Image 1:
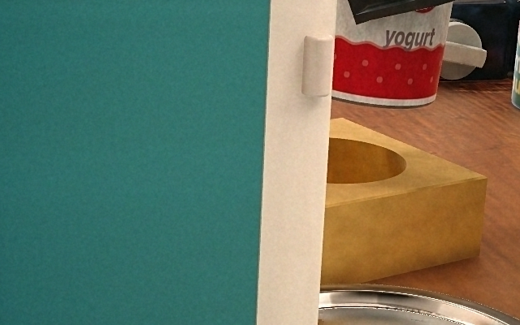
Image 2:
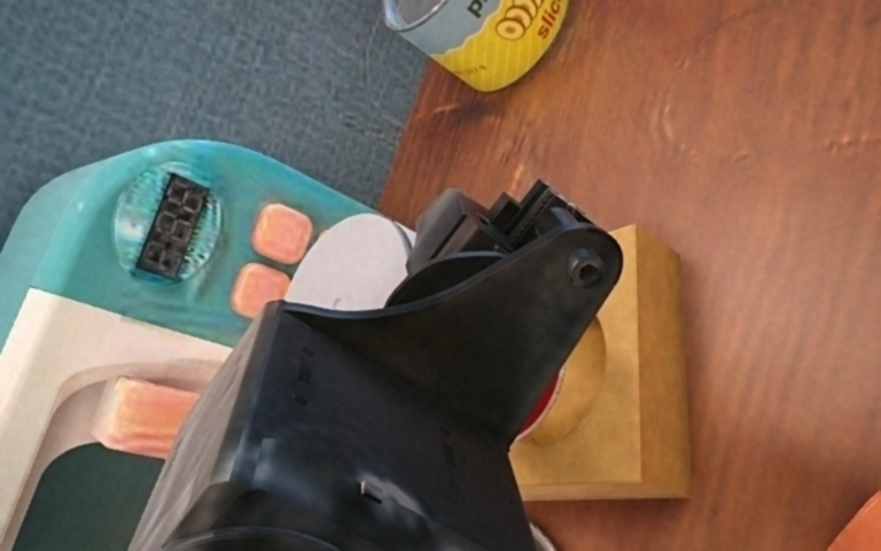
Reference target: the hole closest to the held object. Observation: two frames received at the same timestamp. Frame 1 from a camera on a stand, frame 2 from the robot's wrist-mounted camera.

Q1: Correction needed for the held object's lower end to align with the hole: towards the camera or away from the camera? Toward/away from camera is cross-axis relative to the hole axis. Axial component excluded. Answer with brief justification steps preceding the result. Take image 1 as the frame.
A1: Image 1: leading end at (365, 90), hole at (329, 159)
Image 2: leading end at (501, 367), hole at (538, 366)
Let g be the gap along the axis, d the offset away from image 1's camera, and s the offset to the right in image 1
s ≈ 9.9 mm
In image 1 it looks 22.3 mm out along the axis: 0.96 g + 0.29 d = 22.3
In image 2 it looks 4.3 mm across the axis (down is positive): -0.98 d + 0.22 s = 4.3
Solving: g = 23.9 mm, d = -2.2 mm
=> away
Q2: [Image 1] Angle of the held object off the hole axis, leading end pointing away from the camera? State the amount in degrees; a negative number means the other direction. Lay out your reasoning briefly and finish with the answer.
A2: Leading end at (365, 90)
20 mm back along its center line: (374, 27)
If it were straight, that would be at (369, 27)
The difference has a component of 0.2 px away from the camera
At about 0.63 px/mm, that's 0.2 / 0.63 = 0.3 mm
Its rear end leans asin(0.3 / 20) = 1° that way, so its leading end points towards the camera
=> -1
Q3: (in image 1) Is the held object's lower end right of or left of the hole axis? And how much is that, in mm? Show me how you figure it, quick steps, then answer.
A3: Leading end at (365, 90), hole at (329, 159)
Gap along the axis ≈ 24.0 mm
Pushed straight in, it lands at (359, 163)
Its miss has a component of 30.9 px right
Scale that way ≈ 3.13 px/mm
Offset = 30.9 / 3.13 = 9.9 mm
=> right, 9.9 mm
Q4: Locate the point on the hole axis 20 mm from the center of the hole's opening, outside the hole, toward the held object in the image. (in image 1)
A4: (333, 98)
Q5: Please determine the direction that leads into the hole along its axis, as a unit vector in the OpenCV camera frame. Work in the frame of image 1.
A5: [-0.04, 0.95, 0.30]
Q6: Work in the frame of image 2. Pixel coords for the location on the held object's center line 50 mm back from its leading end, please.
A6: (369, 317)
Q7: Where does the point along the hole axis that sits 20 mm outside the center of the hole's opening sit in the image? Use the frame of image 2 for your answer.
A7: (495, 348)
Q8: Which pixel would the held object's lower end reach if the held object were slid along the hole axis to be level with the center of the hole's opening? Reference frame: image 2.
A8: (554, 387)
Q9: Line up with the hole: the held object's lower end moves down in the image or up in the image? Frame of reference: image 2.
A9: up
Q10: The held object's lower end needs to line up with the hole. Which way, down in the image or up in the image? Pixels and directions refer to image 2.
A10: up
